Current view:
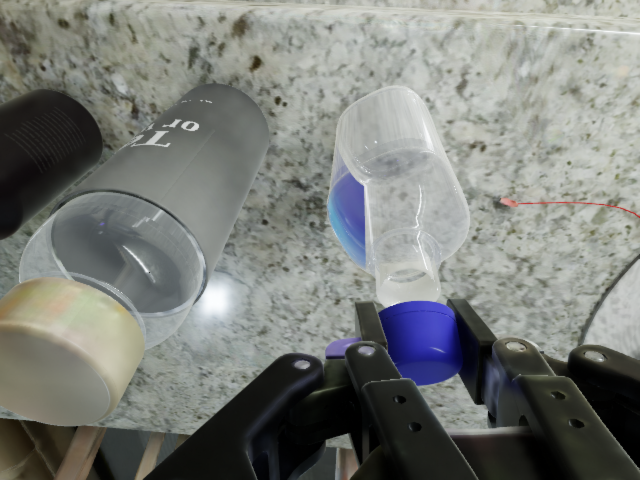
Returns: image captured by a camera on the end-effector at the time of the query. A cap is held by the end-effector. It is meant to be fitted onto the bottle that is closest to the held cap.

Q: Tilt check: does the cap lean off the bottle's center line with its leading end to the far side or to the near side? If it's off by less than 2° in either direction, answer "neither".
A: near side
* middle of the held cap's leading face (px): (412, 320)
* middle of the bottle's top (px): (408, 290)
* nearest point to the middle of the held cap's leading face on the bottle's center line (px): (412, 320)
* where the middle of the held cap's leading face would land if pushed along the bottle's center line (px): (408, 291)
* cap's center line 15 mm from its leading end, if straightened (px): (417, 352)
